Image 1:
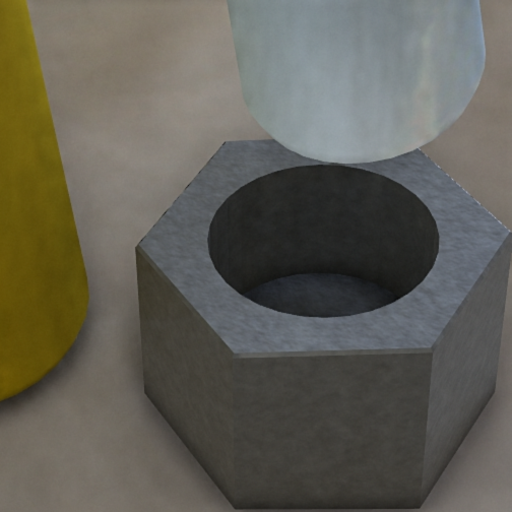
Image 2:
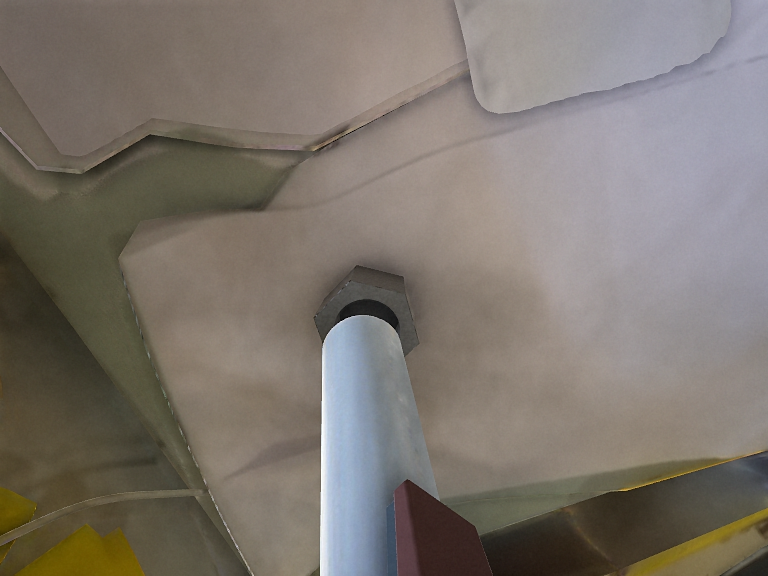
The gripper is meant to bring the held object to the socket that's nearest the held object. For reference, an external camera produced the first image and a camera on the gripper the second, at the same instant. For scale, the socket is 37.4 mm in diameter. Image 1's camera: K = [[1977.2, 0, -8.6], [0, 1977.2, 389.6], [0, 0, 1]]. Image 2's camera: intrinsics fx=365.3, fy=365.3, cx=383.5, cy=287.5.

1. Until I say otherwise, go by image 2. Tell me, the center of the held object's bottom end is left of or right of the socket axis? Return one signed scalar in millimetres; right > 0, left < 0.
-1.2
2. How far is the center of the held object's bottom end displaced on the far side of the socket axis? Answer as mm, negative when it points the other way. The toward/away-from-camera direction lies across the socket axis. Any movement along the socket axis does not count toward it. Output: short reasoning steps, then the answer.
Image 2: leading end at (361, 346), socket at (366, 331)
Image 1: leading end at (364, 83), socket at (322, 238)
Let g be the gap along the axis, d the offset away from image 2's camera, and s the offset to the right in image 2
s ≈ -1.2 mm
In image 2 it looks 7.5 mm out along the axis: 0.39 g + 0.92 d + 0.01 s = 7.5
In image 1 it looks 23.5 mm out along the axis: 0.75 g + 0.25 d - 0.62 s = 23.5
Solving: g = 32.2 mm, d = -5.5 mm
So: -5.5
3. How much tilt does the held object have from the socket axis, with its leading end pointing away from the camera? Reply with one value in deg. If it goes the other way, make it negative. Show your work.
If it were straight, the held object would be seen about 26° from end-on
It's seen about 32° from end-on
Its tail end leans 32 - 26 = 6° farther from the camera, so its leading end points closer to the camera
So: -6
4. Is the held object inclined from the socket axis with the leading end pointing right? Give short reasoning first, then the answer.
Leading end at (361, 346)
50 mm back along its center line: (370, 423)
If it were straight, that would be at (350, 409)
The difference has a component of 22.5 px right
At about 2.92 px/mm, that's 22.5 / 2.92 = 7.7 mm
Its tail end leans asin(7.7 / 50) = 9° that way, so its leading end points left
So: No
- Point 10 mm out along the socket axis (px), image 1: (323, 191)
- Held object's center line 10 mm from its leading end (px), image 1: (356, 34)
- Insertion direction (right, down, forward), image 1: [0.10, 0.69, 0.71]
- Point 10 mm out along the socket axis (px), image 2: (365, 338)
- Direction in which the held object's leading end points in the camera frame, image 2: [-0.12, -0.38, 0.92]
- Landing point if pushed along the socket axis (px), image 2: (366, 321)
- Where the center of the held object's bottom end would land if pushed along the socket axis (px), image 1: (357, 242)
